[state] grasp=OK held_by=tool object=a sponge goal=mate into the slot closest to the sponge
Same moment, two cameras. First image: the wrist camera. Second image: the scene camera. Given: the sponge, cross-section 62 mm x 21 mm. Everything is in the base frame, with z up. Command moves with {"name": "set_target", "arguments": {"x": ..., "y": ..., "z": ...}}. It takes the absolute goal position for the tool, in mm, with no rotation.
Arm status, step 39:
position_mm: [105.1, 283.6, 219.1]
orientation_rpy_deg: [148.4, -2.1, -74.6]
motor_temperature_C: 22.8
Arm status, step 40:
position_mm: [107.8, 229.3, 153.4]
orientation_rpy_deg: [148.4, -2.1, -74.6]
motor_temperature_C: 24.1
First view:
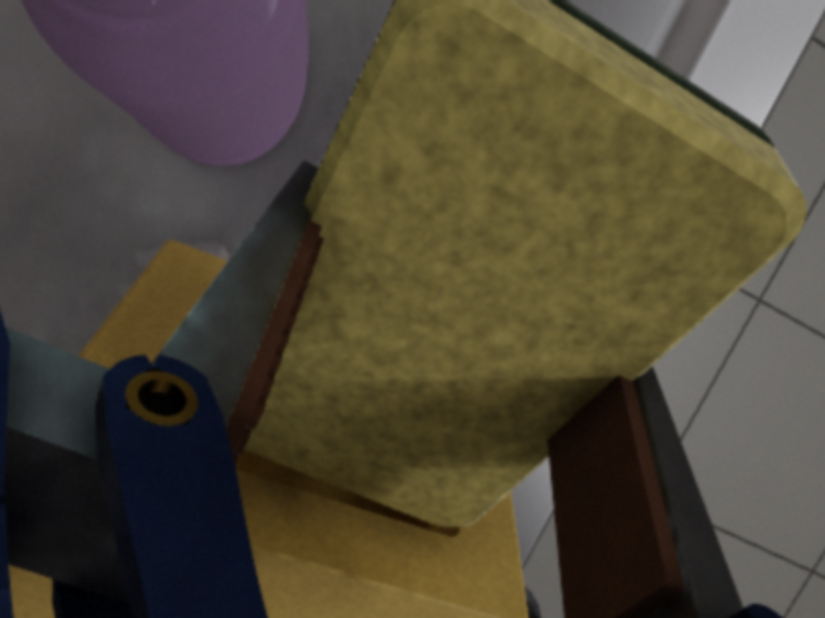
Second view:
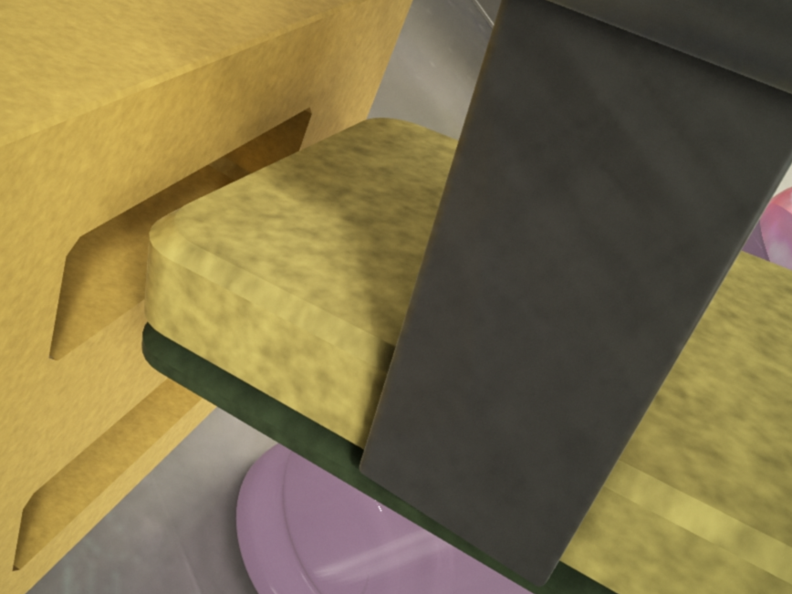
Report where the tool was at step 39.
[105.1, 283.6, 219.1]

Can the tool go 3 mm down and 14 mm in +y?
{"name": "set_target", "arguments": {"x": 107.8, "y": 243.3, "z": 150.4}}
